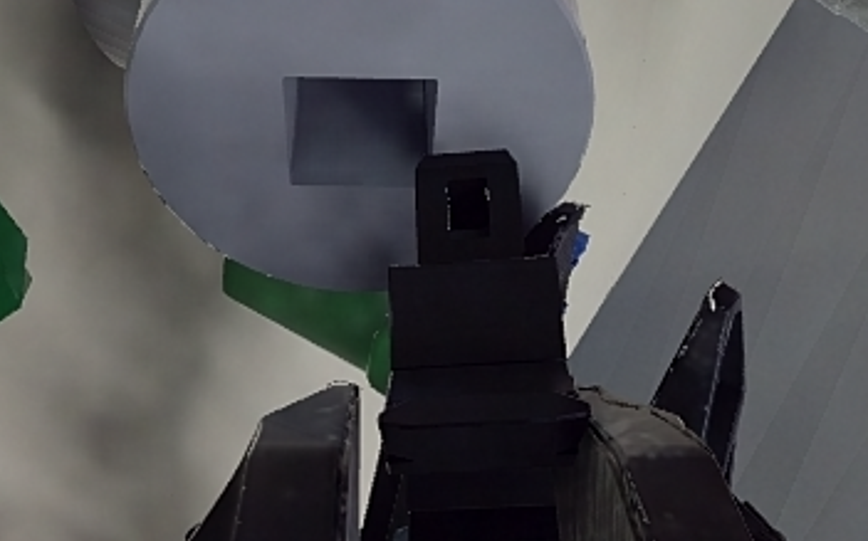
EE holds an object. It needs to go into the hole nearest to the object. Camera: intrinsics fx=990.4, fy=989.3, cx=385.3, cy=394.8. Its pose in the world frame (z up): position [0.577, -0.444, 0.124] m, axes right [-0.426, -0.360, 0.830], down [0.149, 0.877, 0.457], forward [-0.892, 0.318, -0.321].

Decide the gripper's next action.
Swing the object's back end 11 degrees toward the camera, pivoting on its leading end. Twist it 7 degrees clockwise, as seen from its back end. Shift the object 0.0131 m left and 0.0015 m away from the camera. Then push it straight in.
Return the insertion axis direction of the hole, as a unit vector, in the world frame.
[-0.66, -0.50, -0.56]
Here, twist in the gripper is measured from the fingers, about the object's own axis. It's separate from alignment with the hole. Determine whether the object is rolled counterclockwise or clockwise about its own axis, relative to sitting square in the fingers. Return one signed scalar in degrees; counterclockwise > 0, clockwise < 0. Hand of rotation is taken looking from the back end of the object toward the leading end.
7
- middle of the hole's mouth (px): (360, 135)
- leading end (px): (465, 172)
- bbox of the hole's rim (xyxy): [282, 76, 438, 187]
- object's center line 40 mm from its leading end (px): (484, 477)
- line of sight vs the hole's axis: 38 degrees
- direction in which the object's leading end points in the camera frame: [-0.01, -0.90, 0.44]
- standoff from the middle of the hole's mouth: 0.0100 m
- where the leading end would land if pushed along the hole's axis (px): (461, 120)
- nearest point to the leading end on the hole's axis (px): (359, 186)
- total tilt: 11 degrees
